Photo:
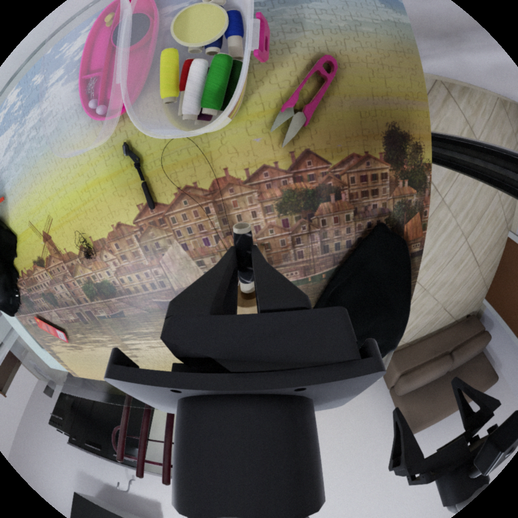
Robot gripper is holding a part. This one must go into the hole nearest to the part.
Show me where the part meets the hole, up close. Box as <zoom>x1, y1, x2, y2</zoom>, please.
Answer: <zoom>190, 220, 290, 320</zoom>
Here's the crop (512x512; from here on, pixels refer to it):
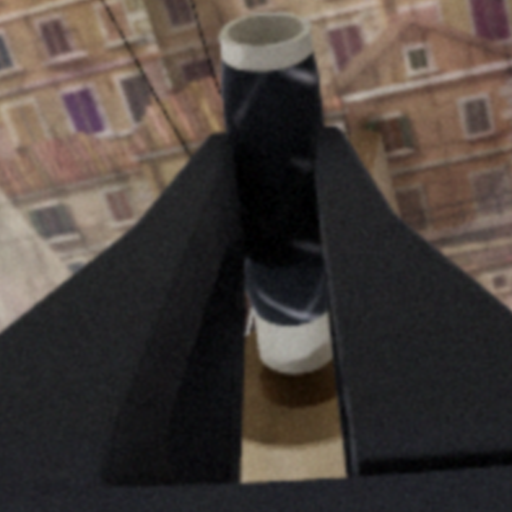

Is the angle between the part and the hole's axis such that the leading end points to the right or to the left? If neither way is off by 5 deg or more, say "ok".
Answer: left

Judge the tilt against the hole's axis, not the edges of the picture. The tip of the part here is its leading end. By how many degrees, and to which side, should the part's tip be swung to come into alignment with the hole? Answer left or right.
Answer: 9 degrees, right

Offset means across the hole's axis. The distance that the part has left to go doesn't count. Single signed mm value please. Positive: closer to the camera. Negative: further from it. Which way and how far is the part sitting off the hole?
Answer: -2.0

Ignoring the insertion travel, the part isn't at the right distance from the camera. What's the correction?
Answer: Bring it closer to the camera.

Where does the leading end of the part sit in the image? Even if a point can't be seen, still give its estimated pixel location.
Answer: (297, 348)

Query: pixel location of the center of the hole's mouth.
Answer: (308, 372)

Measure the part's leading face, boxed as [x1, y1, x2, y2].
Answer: [259, 325, 336, 373]

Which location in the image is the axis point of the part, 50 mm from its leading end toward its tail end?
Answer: (266, 45)

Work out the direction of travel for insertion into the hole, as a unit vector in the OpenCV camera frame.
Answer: [0.21, 0.82, 0.53]

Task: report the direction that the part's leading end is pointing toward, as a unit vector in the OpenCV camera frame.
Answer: [0.05, 0.85, 0.53]

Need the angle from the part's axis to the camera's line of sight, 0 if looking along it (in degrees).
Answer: 51 deg
